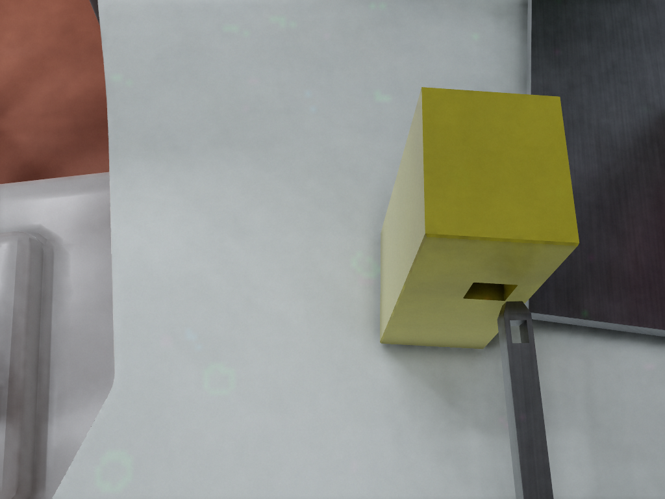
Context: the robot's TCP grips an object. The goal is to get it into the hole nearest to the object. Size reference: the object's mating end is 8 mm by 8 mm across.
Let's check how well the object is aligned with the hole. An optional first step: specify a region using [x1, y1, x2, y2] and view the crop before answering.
[400, 230, 620, 450]
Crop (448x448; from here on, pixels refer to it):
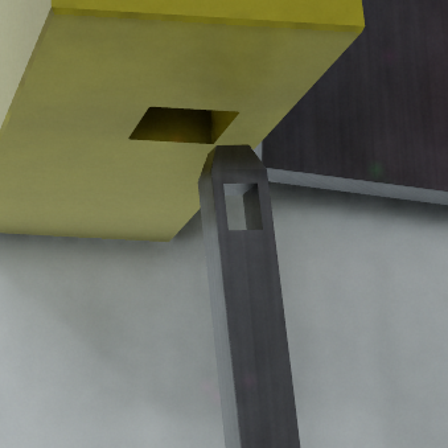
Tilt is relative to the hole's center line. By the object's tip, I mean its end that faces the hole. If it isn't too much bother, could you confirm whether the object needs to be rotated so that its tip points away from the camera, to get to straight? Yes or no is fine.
Yes
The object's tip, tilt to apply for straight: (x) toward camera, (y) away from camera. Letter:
y
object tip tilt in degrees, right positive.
-2
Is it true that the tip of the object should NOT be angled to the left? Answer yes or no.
yes
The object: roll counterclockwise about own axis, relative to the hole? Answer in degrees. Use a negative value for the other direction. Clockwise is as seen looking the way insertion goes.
4
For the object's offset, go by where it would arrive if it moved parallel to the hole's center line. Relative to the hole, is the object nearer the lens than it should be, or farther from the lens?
Nearer
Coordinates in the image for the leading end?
(228, 148)
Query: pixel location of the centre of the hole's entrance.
(182, 125)
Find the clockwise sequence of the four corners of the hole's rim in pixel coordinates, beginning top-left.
(149, 106), (240, 111), (213, 144), (127, 139)
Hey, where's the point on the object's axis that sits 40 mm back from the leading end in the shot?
(260, 436)
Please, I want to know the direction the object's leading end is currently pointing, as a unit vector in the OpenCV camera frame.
[-0.02, -0.95, 0.32]
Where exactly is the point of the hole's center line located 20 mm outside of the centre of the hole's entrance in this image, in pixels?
(191, 254)
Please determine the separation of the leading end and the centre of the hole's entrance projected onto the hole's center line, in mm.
5.7 mm
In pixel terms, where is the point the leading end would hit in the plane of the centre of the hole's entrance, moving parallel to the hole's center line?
(225, 112)
